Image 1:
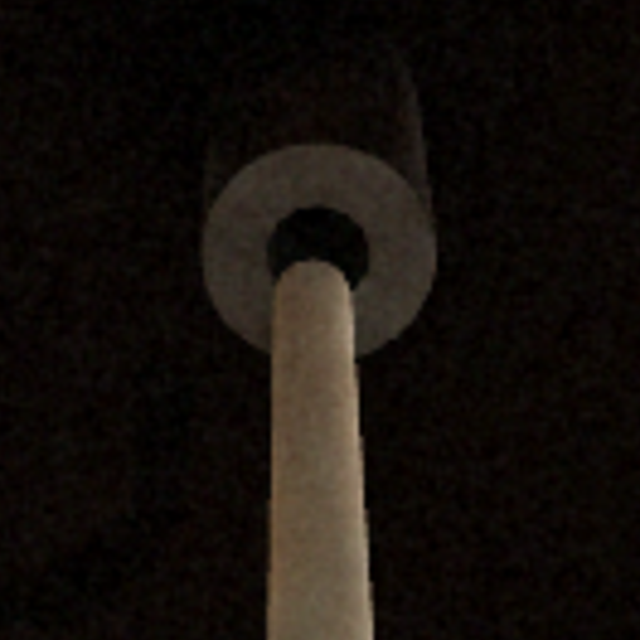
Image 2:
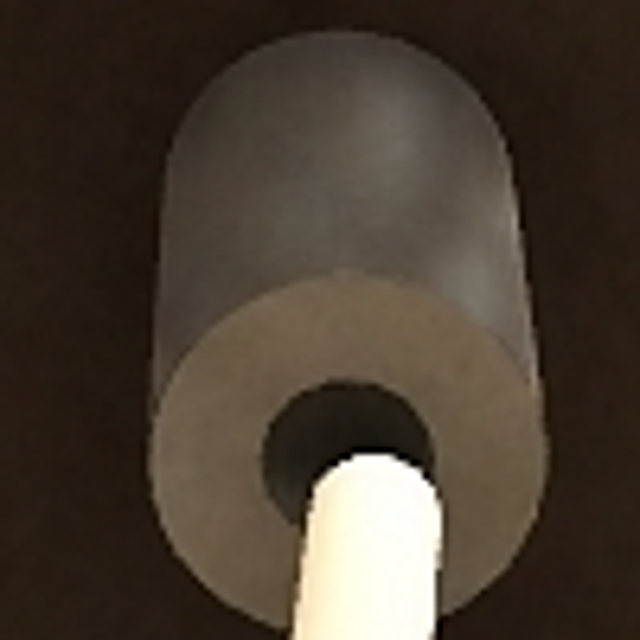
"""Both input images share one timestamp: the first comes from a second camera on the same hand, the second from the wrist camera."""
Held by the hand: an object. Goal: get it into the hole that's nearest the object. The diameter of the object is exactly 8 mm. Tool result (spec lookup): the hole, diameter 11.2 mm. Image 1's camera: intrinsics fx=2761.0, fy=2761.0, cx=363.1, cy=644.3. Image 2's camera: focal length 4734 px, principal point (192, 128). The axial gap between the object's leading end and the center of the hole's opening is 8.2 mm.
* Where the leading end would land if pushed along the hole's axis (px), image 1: (311, 268)
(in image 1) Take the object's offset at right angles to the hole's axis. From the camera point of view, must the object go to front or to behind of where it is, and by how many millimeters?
To front, 1.4 mm
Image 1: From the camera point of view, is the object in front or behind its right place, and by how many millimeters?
Behind, 1.4 mm
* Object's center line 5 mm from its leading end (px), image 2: (371, 550)
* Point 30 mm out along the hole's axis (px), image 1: (320, 366)
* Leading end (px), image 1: (312, 296)
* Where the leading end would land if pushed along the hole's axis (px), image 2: (372, 460)
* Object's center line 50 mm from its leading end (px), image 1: (316, 469)
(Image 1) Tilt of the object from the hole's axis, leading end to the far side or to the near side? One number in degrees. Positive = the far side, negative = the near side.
+4.2
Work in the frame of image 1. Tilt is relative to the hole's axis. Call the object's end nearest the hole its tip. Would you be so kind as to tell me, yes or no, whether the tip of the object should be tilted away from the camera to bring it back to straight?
No
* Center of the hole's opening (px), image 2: (347, 461)
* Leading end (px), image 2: (374, 514)
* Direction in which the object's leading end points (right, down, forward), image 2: [0.08, -0.37, 0.93]
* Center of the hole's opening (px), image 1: (318, 255)
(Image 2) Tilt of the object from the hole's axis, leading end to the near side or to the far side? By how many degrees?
Near side, 1.8°
